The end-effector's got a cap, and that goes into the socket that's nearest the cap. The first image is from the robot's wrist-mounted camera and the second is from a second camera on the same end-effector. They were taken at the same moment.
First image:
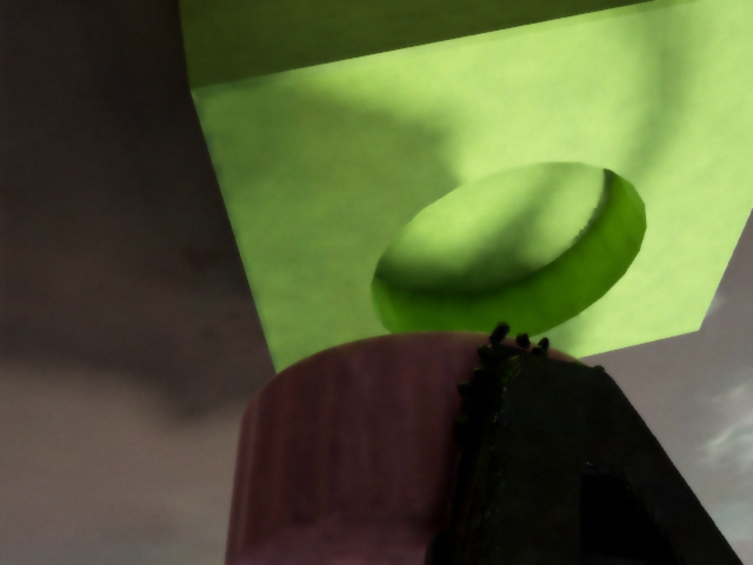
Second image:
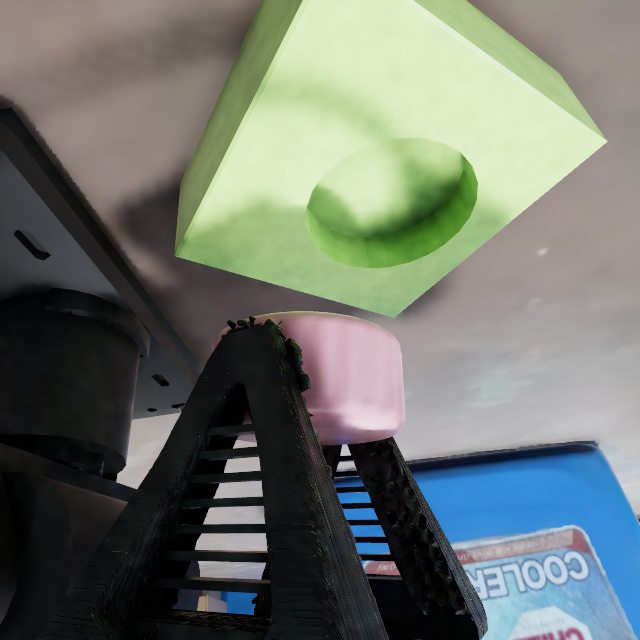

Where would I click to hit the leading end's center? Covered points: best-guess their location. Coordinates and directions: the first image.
x=431, y=425

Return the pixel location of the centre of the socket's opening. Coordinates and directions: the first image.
x=509, y=268

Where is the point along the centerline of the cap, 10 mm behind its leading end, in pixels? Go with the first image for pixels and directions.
x=434, y=492

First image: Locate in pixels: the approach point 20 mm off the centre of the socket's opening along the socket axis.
x=545, y=353

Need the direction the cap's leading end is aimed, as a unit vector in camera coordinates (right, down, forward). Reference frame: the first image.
[0.00, -0.80, 0.60]

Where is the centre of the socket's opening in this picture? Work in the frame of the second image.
x=390, y=212

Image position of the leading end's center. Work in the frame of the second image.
x=307, y=344

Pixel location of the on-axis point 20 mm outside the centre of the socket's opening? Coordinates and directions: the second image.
x=403, y=260

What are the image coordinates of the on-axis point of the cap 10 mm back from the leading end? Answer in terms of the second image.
x=306, y=377

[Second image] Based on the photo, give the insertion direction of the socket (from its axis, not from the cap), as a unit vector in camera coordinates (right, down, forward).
[-0.10, -0.83, 0.55]

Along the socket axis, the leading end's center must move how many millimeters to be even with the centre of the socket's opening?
39.1 mm

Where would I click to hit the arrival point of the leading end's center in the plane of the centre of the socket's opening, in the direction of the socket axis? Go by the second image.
x=296, y=244

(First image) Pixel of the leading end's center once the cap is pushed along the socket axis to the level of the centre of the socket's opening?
x=371, y=226

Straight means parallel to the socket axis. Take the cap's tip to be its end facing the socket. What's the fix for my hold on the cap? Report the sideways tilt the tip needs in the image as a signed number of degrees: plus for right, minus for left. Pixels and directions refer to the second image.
-8°

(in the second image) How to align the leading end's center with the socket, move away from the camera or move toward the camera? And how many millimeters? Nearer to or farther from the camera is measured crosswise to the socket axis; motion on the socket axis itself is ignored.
6.3 mm toward

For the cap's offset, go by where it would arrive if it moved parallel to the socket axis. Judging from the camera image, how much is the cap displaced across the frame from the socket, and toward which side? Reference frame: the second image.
32.2 mm toward the left

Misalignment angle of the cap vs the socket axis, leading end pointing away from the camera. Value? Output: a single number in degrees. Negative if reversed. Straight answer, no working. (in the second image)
-10

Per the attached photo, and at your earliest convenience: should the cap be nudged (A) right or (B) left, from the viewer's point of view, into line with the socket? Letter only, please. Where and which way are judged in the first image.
A

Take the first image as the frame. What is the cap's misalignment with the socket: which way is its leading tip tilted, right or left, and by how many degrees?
Right, 12 degrees
